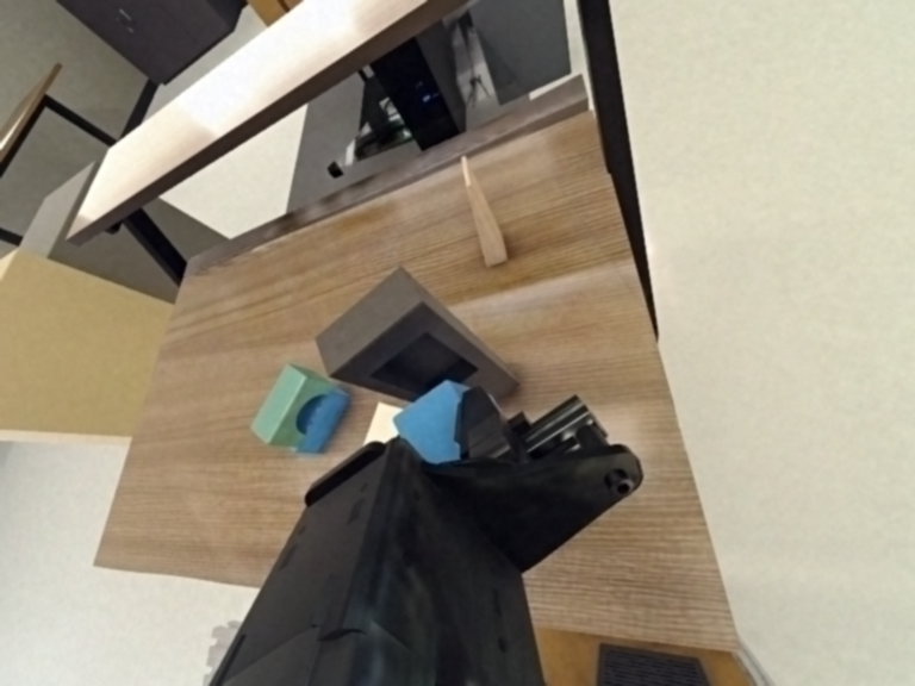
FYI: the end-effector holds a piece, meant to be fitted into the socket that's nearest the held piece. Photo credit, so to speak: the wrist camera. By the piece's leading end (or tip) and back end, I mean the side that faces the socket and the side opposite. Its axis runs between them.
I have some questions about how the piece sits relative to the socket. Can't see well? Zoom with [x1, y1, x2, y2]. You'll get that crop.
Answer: [290, 300, 520, 530]
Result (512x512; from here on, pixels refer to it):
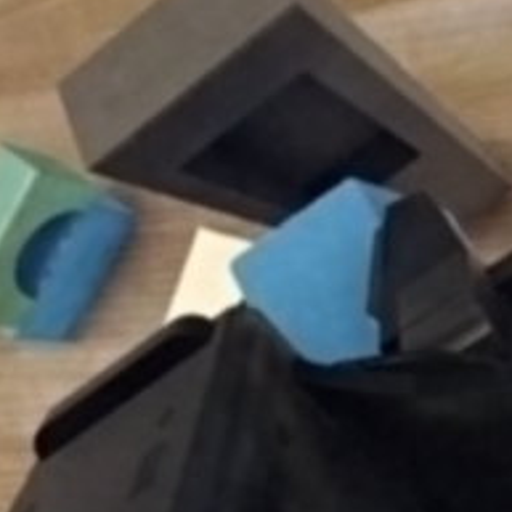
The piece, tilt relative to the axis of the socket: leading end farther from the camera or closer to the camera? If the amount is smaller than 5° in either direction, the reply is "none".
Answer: closer
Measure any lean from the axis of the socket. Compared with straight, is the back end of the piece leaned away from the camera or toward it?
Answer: Away from the camera
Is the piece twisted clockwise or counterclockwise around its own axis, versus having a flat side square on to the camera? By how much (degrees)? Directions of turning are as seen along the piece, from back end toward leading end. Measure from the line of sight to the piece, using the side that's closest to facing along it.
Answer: 18° counterclockwise
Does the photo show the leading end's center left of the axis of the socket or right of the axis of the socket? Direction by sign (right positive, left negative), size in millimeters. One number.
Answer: -1
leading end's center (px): x=353, y=231
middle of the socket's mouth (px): x=317, y=160
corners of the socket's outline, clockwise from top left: x=176, y=170, x=303, y=69, x=423, y=153, x=328, y=224
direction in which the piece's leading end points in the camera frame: [-0.48, -0.78, 0.40]
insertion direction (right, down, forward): [-0.47, -0.73, 0.49]
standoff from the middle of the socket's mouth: 19 mm
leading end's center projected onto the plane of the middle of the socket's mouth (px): x=315, y=162
